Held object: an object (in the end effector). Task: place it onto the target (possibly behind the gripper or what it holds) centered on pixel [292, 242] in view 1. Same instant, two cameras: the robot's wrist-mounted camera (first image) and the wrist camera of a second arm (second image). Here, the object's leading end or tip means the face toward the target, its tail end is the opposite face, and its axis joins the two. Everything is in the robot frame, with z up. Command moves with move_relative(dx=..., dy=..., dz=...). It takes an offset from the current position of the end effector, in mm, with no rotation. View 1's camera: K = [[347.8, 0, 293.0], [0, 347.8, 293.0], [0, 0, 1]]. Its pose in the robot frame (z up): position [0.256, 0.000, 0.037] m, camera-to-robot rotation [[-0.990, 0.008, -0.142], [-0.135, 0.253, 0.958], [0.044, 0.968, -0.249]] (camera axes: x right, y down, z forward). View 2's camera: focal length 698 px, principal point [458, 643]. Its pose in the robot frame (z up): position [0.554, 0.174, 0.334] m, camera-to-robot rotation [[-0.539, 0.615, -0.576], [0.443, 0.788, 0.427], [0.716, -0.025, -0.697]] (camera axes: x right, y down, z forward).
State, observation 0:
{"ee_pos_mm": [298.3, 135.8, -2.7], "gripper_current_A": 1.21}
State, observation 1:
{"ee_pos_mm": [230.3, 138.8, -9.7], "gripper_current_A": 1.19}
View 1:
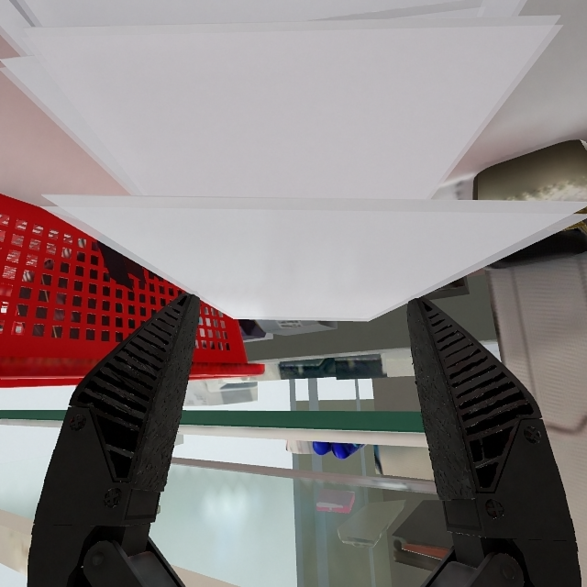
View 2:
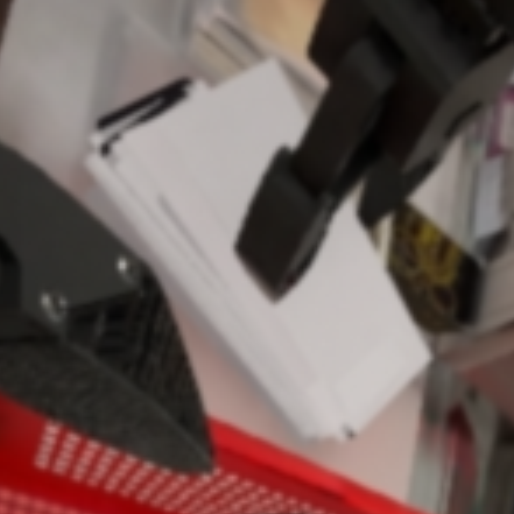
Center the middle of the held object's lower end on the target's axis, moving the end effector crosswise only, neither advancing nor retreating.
move_relative(dx=4.5, dy=-5.1, dz=0.0)
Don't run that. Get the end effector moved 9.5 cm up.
move_relative(dx=0.0, dy=0.0, dz=95.0)
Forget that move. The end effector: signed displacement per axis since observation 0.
[-68.0, 3.0, -7.0]
